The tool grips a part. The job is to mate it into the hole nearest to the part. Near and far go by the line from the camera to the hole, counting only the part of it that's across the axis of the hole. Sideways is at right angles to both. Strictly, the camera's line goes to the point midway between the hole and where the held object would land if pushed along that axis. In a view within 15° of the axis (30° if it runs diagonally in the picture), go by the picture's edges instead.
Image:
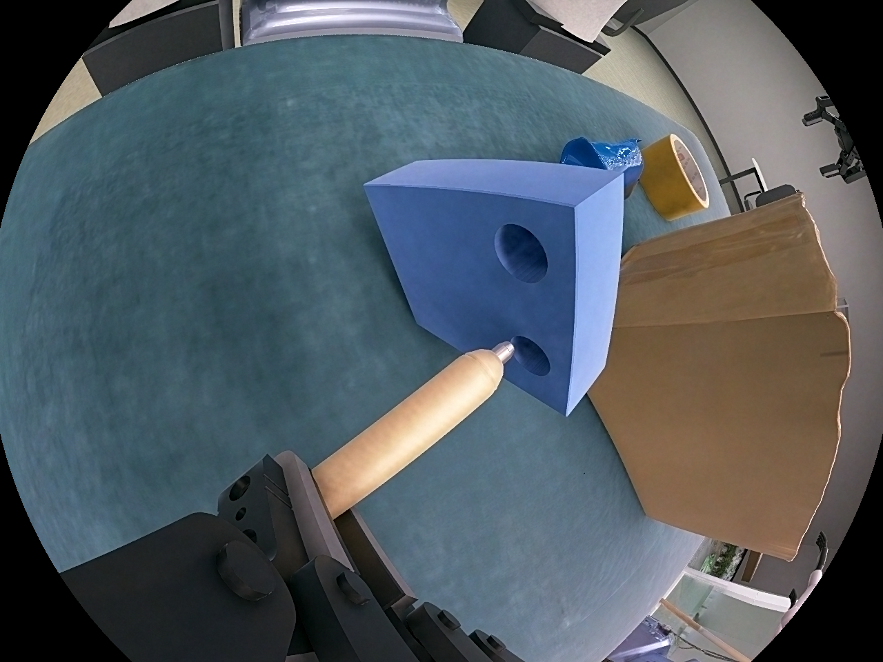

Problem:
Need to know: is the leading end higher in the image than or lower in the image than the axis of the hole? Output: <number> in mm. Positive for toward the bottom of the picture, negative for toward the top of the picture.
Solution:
-6.0
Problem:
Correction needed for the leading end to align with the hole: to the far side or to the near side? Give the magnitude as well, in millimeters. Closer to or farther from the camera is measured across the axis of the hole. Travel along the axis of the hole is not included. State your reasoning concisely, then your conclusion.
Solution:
Leading end at (510, 345), hole at (529, 356)
Gap along the axis ≈ 6.5 mm
Pushed straight in, it lands at (525, 331)
Its miss has a component of 14.4 px to the near side
Scale that way ≈ 1.81 px/mm
Offset = 14.4 / 1.81 = 8.0 mm
So: 8.0 mm to the far side
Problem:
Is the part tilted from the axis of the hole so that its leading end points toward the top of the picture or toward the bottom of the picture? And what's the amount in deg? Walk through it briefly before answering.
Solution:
Leading end at (510, 345)
50 mm back along its center line: (359, 468)
If it were straight, that would be at (363, 475)
The difference has a component of 9.0 px toward the top of the picture
At about 4.28 px/mm, that's 9.0 / 4.28 = 2.1 mm
Its back end leans asin(2.1 / 50) = 2° that way, so its leading end points toward the bottom of the picture
So: 2° down
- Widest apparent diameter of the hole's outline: 50 px
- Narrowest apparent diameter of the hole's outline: 26 px
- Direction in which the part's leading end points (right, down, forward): [0.76, -0.57, 0.30]
